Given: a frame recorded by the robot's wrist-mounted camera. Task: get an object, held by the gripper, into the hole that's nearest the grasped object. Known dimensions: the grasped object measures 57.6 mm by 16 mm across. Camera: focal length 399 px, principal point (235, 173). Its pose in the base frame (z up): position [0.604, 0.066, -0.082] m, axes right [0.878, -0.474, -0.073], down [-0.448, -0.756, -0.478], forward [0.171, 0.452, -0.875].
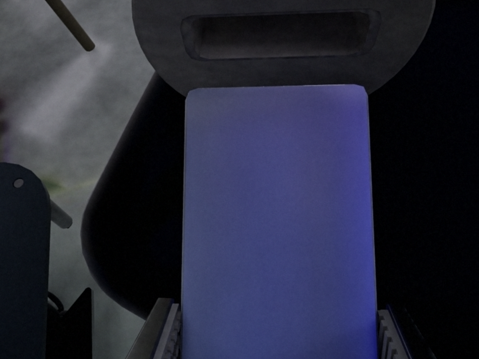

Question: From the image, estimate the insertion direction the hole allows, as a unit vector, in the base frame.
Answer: [0.50, 0.86, 0.00]
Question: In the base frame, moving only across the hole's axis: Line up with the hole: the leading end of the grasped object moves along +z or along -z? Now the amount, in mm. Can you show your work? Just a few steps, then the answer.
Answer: Move right ≈ 1.7 mm, along [0.86, -0.50, 0.03]
Move to the far side ≈ -2.3 mm, along [0.03, -0.02, -1.00]
z: 1.7 × 0.03 + -2.3 × -1.0 = 2.4 mm
Answer: +z, 2.4 mm
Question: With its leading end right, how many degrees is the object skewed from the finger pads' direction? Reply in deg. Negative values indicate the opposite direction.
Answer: -1
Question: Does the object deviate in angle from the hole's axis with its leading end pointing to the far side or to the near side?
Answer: near side
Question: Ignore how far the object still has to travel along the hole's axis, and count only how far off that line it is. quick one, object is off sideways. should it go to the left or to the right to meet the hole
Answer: to the right
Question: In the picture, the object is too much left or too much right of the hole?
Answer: Too much left
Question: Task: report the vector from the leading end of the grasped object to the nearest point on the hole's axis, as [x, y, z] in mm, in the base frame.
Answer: [1.4, -0.8, 2.3]
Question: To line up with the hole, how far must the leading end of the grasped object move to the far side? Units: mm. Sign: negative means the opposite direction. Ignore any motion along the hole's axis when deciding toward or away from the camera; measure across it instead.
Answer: -2.3
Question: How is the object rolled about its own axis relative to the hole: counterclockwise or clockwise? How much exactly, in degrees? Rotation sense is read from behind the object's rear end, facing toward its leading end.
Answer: 0 deg
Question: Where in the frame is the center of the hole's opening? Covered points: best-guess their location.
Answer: (278, 36)
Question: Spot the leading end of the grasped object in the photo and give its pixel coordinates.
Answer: (274, 90)
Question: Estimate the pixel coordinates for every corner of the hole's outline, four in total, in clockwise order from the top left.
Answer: (187, 18), (373, 10), (361, 54), (196, 59)
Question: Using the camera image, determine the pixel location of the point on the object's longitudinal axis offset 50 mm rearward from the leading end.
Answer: (276, 245)
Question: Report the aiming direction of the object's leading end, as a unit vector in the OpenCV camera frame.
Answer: [0.00, -0.99, 0.13]
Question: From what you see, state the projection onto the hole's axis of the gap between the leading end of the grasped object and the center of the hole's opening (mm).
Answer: 21.9 mm
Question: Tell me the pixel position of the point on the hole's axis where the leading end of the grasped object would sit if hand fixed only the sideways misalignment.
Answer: (279, 85)
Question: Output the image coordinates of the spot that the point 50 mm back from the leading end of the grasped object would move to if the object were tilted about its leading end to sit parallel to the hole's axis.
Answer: (277, 235)
